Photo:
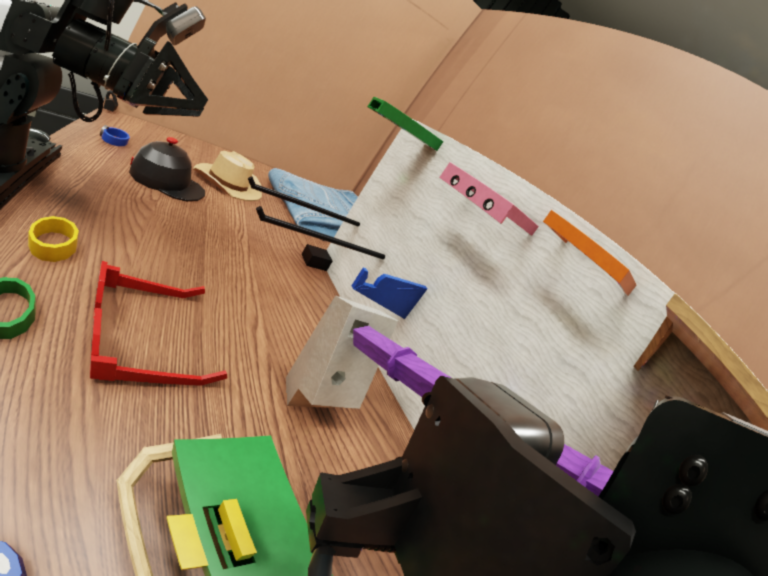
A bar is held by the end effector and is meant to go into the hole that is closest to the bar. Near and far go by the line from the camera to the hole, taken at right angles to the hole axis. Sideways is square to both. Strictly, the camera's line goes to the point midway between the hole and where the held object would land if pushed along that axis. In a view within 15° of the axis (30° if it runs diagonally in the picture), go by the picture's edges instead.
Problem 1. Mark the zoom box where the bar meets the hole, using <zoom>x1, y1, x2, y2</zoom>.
<zoom>330, 280, 430, 380</zoom>
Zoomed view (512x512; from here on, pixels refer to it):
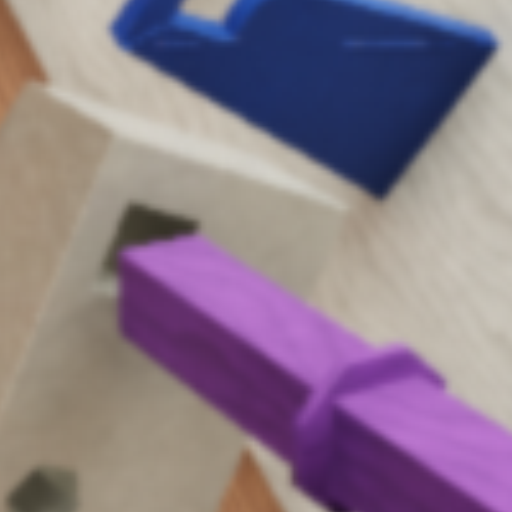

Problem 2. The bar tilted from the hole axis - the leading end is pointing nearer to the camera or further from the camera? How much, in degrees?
further, 4.0 degrees

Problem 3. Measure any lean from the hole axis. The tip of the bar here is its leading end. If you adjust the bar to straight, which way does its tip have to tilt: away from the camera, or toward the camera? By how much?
Toward the camera, 4.0 degrees
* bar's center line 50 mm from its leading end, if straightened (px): [364, 424]
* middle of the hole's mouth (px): [146, 256]

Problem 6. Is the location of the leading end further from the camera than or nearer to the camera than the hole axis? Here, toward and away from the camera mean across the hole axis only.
nearer

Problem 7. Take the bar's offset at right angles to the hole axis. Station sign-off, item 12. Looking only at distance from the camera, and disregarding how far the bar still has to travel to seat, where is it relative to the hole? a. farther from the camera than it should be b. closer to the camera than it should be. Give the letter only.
b
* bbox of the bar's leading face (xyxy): [117, 233, 198, 334]

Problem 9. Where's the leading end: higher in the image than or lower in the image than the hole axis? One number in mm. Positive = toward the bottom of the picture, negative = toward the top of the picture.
2.5

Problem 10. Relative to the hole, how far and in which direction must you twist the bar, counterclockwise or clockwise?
Twist it 25.6° clockwise.

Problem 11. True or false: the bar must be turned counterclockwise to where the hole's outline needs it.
False
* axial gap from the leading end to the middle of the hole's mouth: 8.9 mm
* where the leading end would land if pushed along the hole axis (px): [128, 262]
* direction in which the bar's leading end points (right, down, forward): [-0.55, -0.24, 0.80]
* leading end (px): [158, 284]
